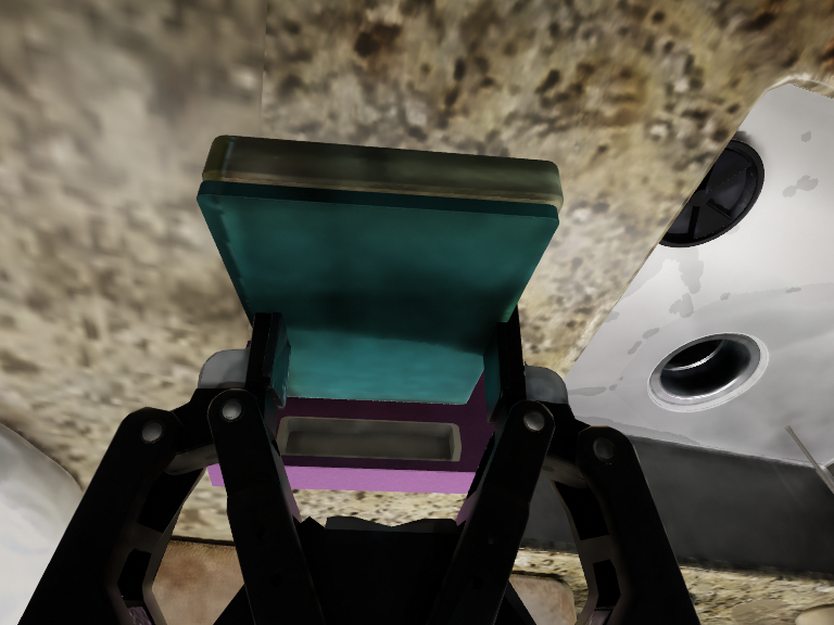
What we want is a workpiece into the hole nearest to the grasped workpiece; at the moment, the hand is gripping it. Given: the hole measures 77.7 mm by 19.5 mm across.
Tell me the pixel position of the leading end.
[377, 382]

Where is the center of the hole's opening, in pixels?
[370, 438]

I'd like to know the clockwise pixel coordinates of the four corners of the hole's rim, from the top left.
[288, 417], [452, 424], [456, 459], [280, 453]

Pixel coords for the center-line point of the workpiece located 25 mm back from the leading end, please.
[378, 357]

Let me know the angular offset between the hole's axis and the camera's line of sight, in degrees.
36

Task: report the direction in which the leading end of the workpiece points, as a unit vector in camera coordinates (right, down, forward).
[-0.09, 0.49, 0.87]

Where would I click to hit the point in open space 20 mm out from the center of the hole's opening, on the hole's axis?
[373, 410]

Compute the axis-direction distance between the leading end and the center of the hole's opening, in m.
0.0382

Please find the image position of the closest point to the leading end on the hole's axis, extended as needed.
[375, 382]

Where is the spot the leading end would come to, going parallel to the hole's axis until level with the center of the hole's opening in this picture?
[372, 437]

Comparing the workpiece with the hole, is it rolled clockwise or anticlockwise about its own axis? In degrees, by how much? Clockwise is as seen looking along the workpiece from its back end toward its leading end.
1° clockwise

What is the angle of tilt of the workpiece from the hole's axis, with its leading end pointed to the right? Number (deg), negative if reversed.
1

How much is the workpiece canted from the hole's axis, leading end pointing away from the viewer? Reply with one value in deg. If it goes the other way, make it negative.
20

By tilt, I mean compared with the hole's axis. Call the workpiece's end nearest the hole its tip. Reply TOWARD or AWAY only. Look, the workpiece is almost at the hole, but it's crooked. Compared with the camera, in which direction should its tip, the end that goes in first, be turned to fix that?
TOWARD
